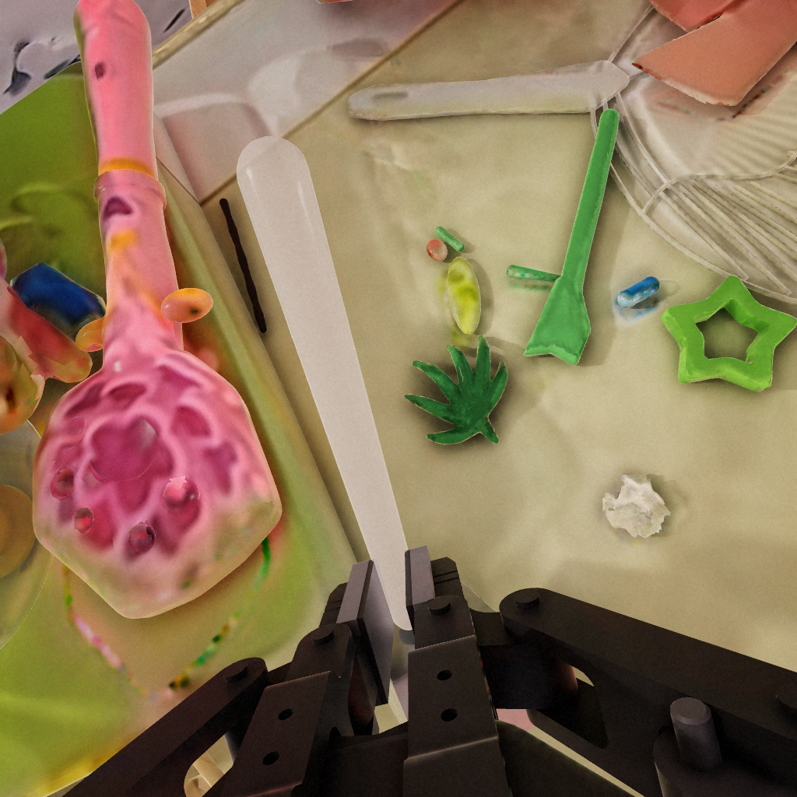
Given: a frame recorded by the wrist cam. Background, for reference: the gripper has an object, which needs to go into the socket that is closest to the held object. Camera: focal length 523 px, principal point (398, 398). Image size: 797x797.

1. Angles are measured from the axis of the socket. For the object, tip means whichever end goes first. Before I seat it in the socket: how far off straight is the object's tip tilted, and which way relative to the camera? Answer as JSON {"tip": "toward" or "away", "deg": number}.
{"tip": "toward", "deg": 2}

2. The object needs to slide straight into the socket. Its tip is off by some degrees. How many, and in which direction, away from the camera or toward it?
2 degrees, toward the camera.

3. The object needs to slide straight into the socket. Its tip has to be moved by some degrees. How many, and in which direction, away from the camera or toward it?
2 degrees, away from the camera.

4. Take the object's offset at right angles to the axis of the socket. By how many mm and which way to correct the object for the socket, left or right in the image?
2 mm right

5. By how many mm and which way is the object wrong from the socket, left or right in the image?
2 mm left

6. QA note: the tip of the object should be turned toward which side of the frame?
Right
